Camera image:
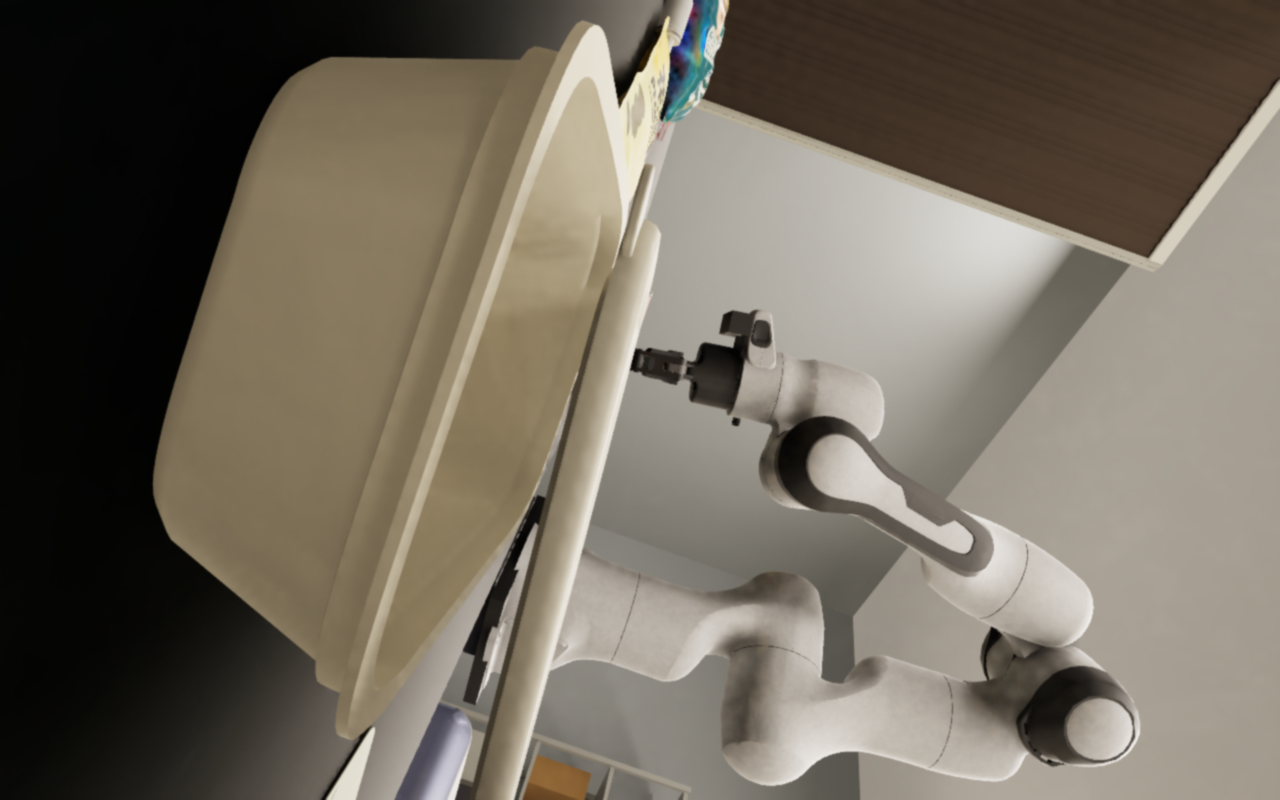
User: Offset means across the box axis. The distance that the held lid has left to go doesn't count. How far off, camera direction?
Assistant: 6.7 mm too far from the camera.

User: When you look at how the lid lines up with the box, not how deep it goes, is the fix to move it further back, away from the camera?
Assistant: No

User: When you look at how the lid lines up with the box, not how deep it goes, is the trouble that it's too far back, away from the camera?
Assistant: Yes

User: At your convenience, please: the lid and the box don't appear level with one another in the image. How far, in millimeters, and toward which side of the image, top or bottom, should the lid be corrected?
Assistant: Toward the top, 22.7 mm

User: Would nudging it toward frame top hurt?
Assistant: No

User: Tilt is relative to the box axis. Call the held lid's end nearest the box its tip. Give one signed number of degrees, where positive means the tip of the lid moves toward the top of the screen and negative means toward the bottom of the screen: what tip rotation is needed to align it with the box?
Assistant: 5
